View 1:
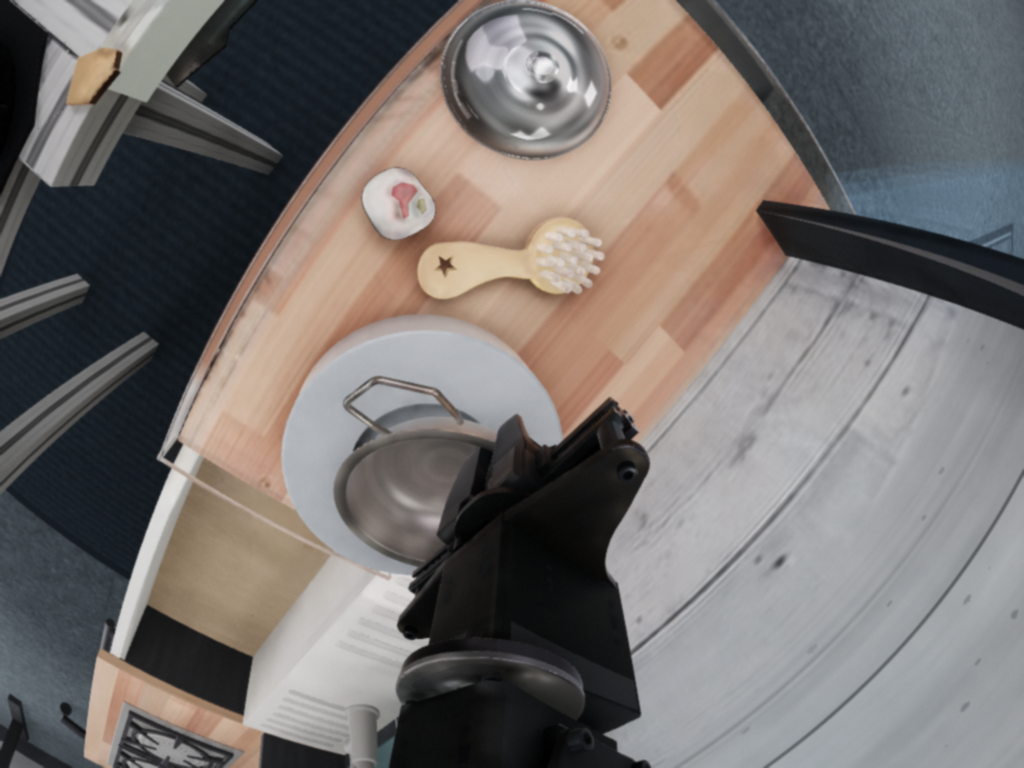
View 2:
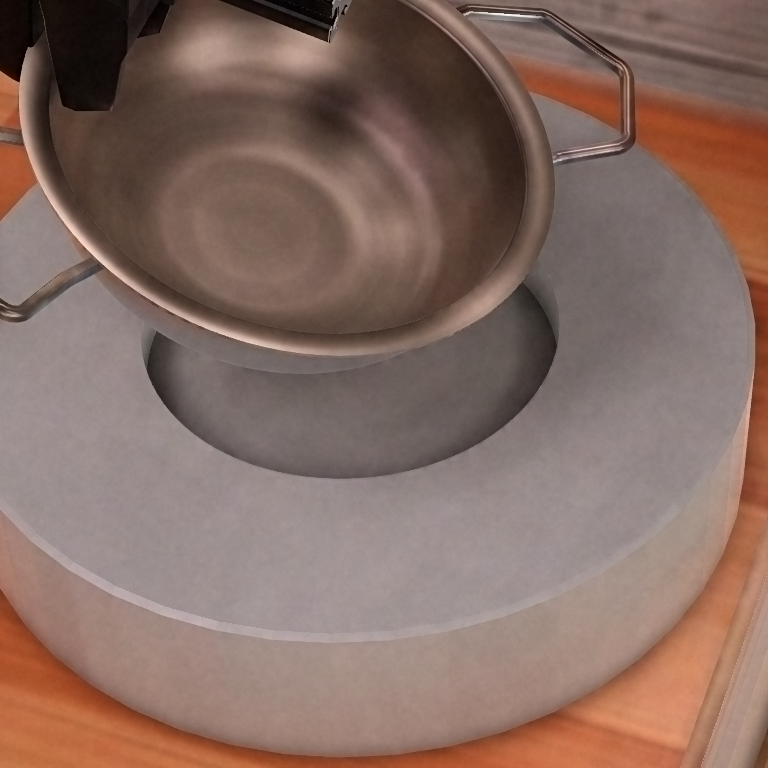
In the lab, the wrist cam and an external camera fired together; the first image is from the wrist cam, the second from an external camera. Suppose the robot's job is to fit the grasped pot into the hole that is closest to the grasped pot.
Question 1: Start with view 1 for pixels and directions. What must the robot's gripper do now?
Swing the grasped pot's rear end 14 deg right and 13 deg to the near side, pivoting on its leading end. Move the grasped pot 12 mm left and 13 mm to the far side. Then slide it straight in.
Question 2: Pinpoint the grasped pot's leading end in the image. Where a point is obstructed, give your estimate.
(448, 464)
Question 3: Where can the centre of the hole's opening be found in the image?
(425, 472)
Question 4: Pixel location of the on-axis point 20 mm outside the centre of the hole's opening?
(428, 494)
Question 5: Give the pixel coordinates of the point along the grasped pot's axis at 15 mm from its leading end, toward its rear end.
(445, 488)
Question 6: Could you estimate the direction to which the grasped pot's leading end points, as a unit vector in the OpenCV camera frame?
[-0.02, -0.58, 0.81]
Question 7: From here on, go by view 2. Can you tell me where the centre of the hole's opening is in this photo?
(349, 321)
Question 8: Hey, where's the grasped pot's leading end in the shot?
(255, 235)
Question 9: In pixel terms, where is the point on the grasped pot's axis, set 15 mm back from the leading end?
(274, 183)
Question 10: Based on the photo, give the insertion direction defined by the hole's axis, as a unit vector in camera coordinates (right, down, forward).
[0.03, 0.69, 0.72]
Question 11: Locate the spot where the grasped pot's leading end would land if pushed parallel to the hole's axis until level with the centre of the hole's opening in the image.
(262, 302)
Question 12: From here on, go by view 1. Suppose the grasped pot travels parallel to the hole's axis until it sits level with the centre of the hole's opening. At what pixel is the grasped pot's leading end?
(443, 447)
